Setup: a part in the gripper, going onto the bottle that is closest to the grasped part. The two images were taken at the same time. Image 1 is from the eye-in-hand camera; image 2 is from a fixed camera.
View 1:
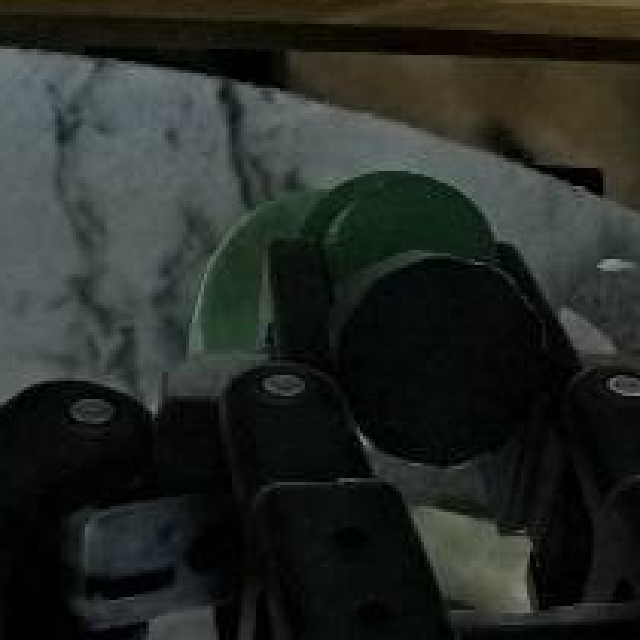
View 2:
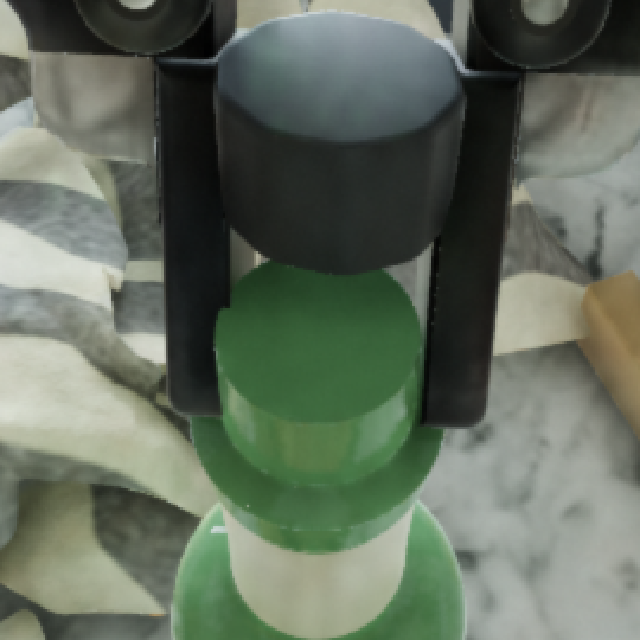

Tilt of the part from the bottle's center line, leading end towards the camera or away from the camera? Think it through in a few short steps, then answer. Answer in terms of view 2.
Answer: If it were straight, the part would be seen about 40° from end-on
It's seen about 50° from end-on
Its tail end leans 50 - 40 = 10° away from the camera, so its leading end points towards the camera
Answer: Towards
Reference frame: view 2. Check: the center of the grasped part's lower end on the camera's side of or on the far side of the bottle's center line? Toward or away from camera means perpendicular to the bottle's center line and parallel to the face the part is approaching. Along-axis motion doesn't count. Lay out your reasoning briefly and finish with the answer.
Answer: View 2: leading end at (335, 199), bottle at (317, 330)
View 1: leading end at (417, 349), bottle at (417, 258)
Let g be the gap along the axis, d the offset away from view 2's camera, and s the offset to the right in view 2
s ≈ 1.6 mm
In view 2 it looks 12.9 mm out along the axis: 0.54 g + 0.84 d - 0.01 s = 12.9
In view 1 it looks -5.8 mm out along the axis: 0.23 g - 0.53 d - 0.82 s = -5.8
Solving: g = 6.4 mm, d = 11.3 mm
Answer: Far side
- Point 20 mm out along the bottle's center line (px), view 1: (453, 233)
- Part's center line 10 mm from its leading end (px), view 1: (434, 360)
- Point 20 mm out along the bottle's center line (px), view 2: (318, 197)
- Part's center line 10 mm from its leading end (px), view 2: (339, 115)
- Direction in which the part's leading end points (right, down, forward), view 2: [-0.04, 0.73, 0.68]
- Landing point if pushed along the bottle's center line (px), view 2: (335, 238)
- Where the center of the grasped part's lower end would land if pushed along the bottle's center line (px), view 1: (407, 353)
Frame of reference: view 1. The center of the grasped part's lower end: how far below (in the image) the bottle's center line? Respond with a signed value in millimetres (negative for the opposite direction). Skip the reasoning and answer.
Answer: 11.3
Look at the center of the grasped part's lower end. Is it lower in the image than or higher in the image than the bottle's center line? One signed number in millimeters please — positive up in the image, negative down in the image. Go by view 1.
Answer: -11.3
